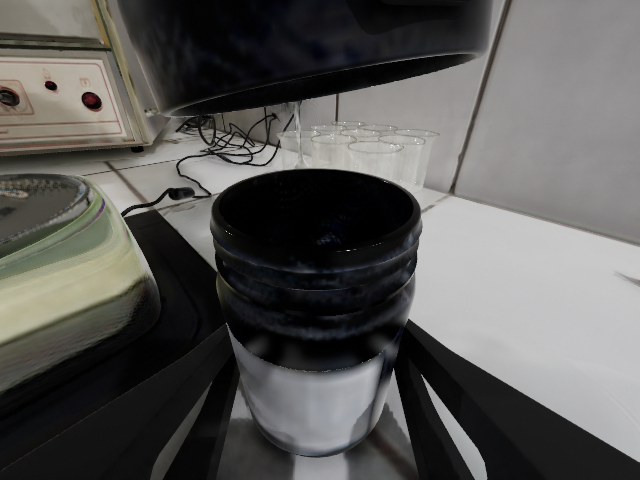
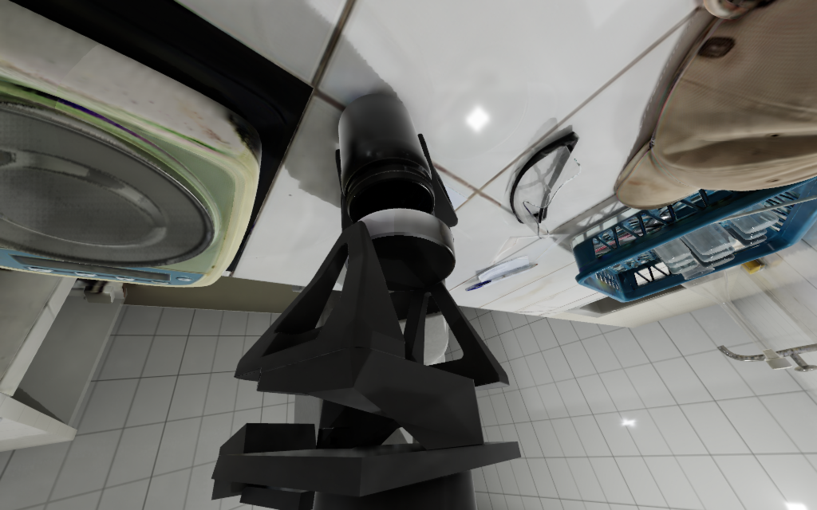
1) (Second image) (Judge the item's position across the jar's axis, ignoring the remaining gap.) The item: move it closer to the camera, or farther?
Closer
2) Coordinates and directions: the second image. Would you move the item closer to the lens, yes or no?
Yes
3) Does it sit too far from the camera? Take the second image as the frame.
Yes.
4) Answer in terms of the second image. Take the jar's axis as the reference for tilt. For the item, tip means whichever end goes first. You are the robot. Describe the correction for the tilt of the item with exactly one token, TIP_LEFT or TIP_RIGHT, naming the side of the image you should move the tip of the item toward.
TIP_LEFT
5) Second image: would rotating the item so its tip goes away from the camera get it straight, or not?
no
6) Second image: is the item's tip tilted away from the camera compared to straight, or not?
yes
